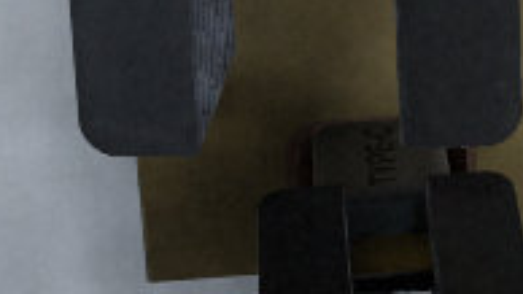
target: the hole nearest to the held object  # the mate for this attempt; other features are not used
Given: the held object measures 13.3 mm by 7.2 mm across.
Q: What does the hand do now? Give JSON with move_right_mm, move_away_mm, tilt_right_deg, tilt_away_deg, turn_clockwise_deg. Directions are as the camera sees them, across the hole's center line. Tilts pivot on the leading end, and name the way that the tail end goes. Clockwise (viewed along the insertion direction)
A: {"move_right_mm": 0.2, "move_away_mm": 3.2, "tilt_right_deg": 0, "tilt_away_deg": -4, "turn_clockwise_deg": 0}

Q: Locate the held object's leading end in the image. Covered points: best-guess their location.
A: [378, 152]

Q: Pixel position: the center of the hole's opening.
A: [382, 176]

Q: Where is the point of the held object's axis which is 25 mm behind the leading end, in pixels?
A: [392, 278]

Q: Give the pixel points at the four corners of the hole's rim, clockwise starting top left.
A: [293, 128], [464, 116], [471, 223], [301, 235]

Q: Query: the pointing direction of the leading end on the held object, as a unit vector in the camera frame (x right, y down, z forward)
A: [-0.03, -0.21, 0.98]

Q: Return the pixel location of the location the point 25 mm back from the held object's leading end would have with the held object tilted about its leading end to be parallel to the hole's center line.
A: [390, 261]

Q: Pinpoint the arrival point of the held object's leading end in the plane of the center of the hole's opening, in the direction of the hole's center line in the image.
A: [377, 146]

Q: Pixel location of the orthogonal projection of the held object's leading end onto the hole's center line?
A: [383, 182]
